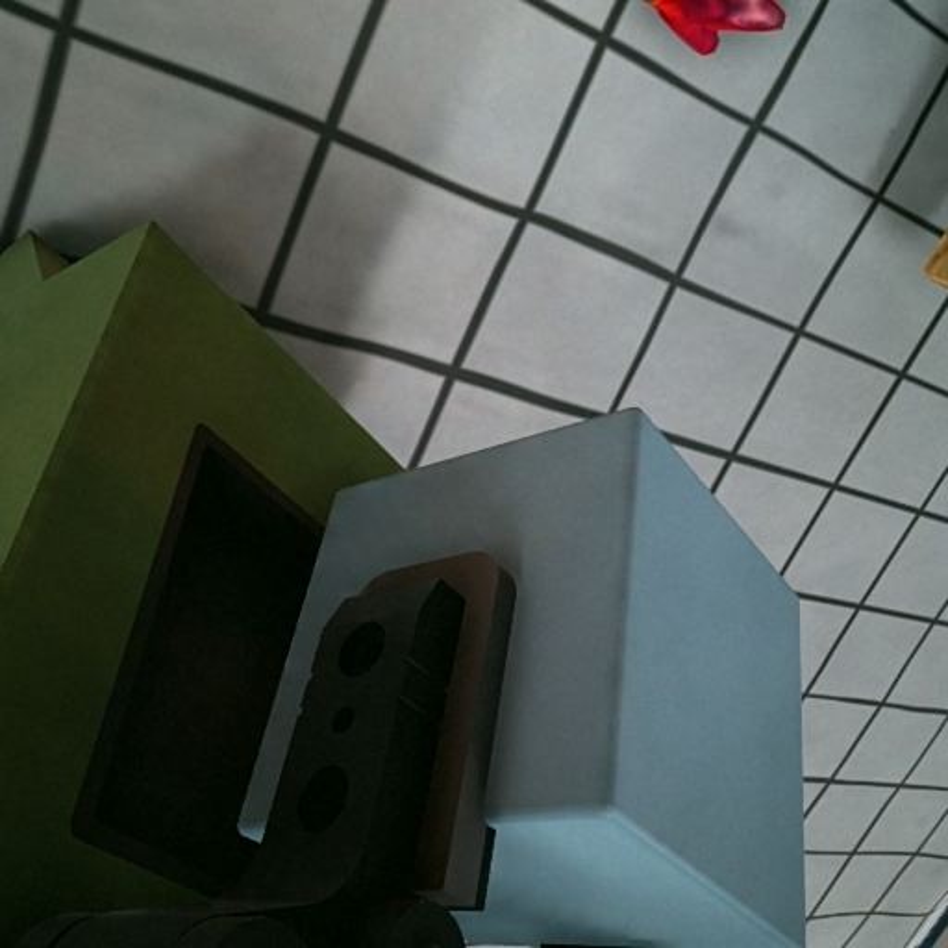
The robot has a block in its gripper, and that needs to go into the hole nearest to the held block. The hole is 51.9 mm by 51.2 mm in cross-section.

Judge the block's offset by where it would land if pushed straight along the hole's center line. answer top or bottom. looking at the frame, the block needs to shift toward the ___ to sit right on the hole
top
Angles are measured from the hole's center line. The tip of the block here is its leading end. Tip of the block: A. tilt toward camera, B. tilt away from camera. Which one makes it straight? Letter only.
A
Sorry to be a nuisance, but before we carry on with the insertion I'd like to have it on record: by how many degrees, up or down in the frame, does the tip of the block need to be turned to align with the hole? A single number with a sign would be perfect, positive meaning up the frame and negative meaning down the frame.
-5°
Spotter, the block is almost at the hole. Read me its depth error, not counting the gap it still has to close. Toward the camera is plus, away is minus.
-18 mm
